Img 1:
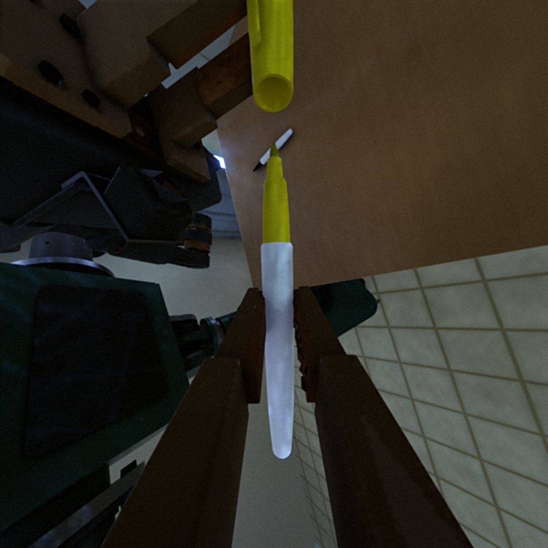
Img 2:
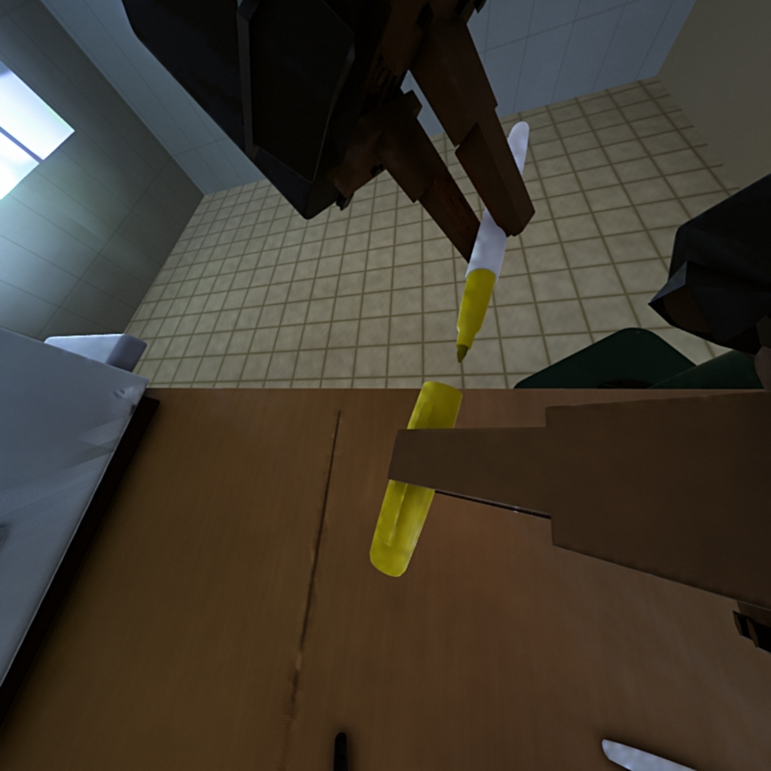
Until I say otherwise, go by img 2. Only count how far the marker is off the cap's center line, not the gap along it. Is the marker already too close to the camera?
No

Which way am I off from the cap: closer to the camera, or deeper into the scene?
Deeper into the scene.

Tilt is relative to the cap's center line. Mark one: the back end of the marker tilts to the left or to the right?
left

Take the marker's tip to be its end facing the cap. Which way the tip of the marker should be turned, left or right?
It should be turned to the left.

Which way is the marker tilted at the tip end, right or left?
Right

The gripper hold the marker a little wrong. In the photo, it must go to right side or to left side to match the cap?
Left side

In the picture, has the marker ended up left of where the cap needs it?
No

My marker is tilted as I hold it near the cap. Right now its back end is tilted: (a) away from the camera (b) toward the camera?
b
